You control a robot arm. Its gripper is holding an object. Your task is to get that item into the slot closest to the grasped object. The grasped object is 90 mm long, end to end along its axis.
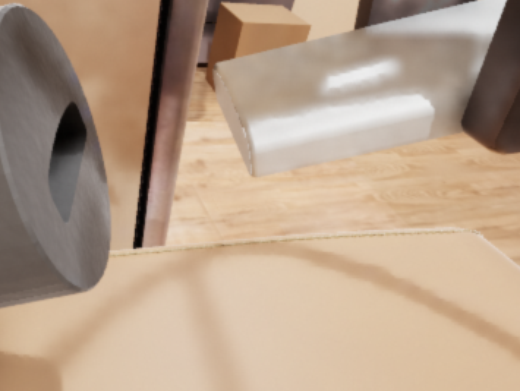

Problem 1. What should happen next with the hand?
Swing the object's tail end 2° toward the viewer, pivoting on its leading end. Shift the object 0.9 mm toward the bottom of the picture and 2.5 mm away from the viewer. Then slide it straight in.
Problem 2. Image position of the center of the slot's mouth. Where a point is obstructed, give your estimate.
(69, 150)
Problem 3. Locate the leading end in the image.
(228, 108)
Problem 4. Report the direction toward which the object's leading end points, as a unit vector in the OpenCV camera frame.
[-0.97, 0.22, 0.06]
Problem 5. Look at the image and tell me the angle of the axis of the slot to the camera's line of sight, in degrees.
73°
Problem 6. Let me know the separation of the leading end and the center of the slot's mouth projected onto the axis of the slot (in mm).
30.7 mm
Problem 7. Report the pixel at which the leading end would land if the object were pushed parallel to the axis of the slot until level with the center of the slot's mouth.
(63, 146)
